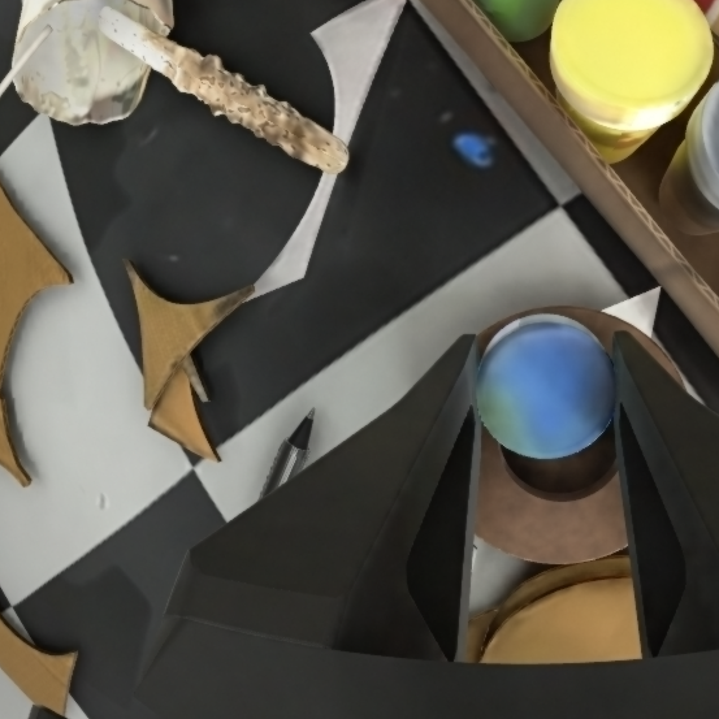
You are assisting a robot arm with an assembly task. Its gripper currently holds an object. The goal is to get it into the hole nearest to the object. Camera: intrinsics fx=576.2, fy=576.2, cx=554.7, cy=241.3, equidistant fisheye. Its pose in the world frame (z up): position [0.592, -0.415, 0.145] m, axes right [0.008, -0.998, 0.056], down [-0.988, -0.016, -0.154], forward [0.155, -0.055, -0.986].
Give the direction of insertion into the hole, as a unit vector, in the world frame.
[0.00, 0.00, -1.00]
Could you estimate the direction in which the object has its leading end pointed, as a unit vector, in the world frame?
[0.16, 0.00, -0.99]
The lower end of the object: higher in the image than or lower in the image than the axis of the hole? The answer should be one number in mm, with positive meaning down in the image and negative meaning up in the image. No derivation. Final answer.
-14.7
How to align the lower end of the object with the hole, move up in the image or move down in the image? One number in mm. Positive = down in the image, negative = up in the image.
+14.7
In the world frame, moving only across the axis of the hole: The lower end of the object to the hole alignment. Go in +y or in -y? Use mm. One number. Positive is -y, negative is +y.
+4.4
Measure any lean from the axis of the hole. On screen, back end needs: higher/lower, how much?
Higher, 9.5°
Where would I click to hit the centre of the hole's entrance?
[563, 440]
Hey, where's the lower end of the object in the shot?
[544, 378]
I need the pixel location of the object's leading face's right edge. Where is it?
[610, 378]
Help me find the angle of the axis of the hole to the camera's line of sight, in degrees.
11.6 deg
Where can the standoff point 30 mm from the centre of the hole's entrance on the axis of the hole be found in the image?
[575, 472]
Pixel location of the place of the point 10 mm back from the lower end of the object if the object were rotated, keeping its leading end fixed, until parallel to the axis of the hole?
[546, 382]
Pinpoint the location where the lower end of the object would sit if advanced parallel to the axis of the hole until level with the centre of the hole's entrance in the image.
[544, 377]
